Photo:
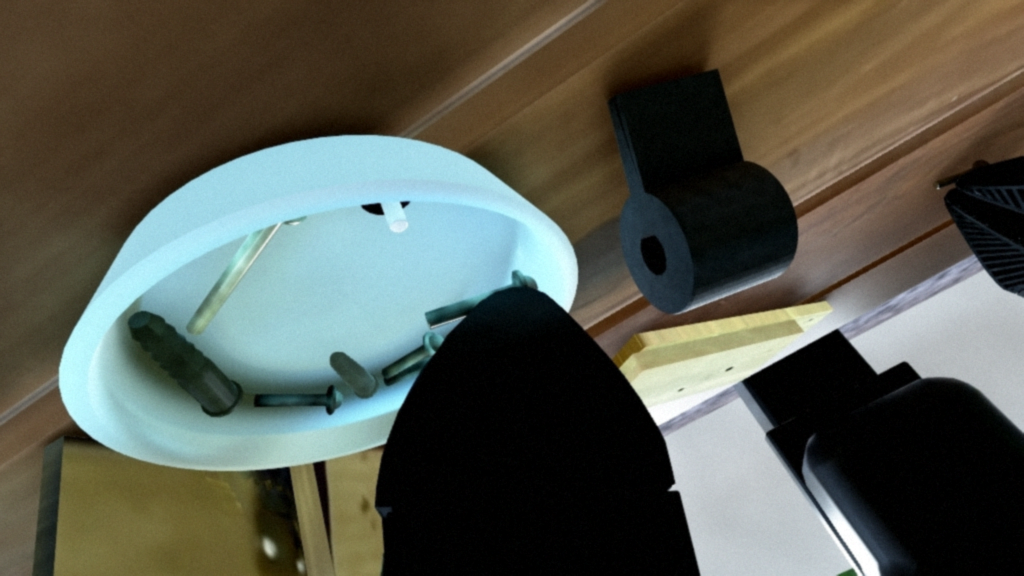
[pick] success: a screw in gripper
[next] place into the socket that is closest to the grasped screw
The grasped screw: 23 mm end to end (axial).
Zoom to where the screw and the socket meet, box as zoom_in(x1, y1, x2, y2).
zoom_in(390, 90, 720, 420)
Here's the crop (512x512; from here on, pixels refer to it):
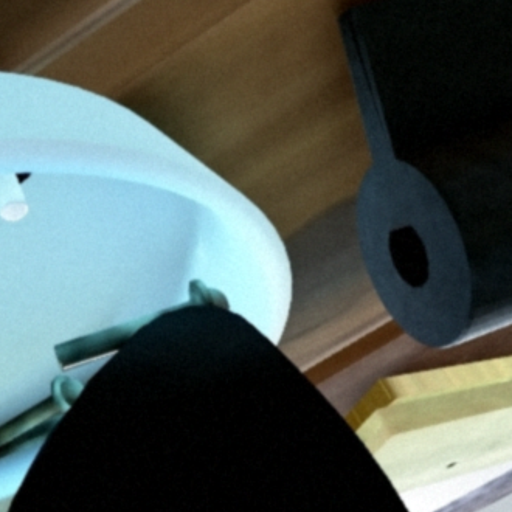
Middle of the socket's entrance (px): [407, 254]
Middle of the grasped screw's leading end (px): [227, 302]
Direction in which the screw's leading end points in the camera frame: [0.92, -0.31, 0.24]
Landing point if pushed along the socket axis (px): [405, 242]
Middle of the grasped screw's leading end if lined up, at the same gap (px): [231, 315]
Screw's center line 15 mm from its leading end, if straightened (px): [117, 339]
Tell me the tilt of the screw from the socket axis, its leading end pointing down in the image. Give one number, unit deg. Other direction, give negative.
0
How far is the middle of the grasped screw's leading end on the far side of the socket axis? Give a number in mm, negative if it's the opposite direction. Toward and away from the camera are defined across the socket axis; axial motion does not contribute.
-0.4
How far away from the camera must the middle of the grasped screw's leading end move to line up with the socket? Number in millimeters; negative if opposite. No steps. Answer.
0.4
